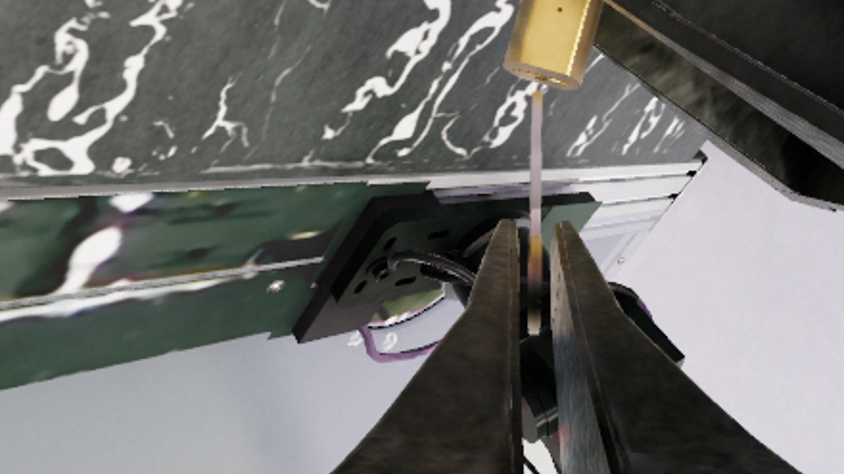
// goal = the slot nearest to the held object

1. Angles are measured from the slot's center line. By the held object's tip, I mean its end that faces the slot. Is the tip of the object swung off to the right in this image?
No.

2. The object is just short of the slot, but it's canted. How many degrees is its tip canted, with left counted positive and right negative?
+15°
